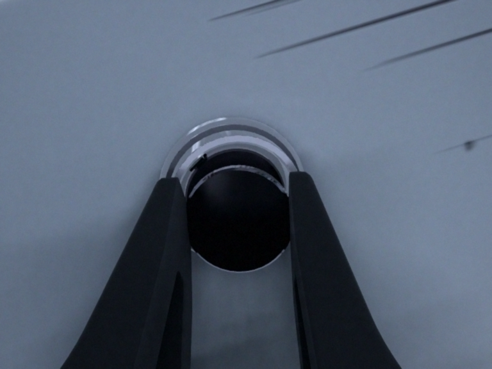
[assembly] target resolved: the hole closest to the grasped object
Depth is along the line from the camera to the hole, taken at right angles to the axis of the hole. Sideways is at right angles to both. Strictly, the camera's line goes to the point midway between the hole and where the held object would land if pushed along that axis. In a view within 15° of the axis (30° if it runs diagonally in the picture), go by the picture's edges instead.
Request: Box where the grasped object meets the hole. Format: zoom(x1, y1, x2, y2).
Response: zoom(150, 90, 370, 310)
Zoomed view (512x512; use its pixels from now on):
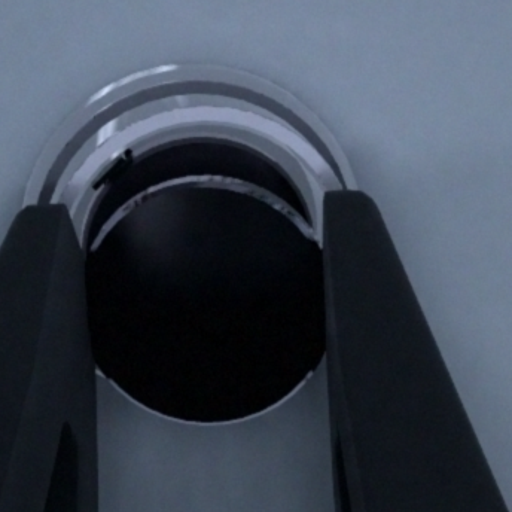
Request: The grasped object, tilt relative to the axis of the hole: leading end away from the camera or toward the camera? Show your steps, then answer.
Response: Leading end at (207, 294)
10 mm back along its center line: (201, 339)
If it were straight, that would be at (226, 342)
The difference has a component of 11.3 px toward the camera
At about 12.81 px/mm, that's 11.3 / 12.81 = 0.9 mm
Its rear end leans asin(0.9 / 10) = 5° that way, so its leading end points away from the camera
=> Away
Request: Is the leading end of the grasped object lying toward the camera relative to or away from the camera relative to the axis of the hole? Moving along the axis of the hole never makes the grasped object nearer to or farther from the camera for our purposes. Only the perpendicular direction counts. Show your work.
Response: Leading end at (207, 294), hole at (203, 260)
Gap along the axis ≈ 2.7 mm
Pushed straight in, it lands at (203, 283)
Its miss has a component of 21.7 px away from the camera
Scale that way ≈ 11.5 px/mm
Offset = 21.7 / 11.5 = 1.9 mm
=> Away
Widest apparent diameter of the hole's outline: 276 px
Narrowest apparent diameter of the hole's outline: 258 px
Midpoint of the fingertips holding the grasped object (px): (200, 237)
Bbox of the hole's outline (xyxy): [65, 126, 336, 386]
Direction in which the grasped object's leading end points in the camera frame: [0.03, -0.26, 0.97]
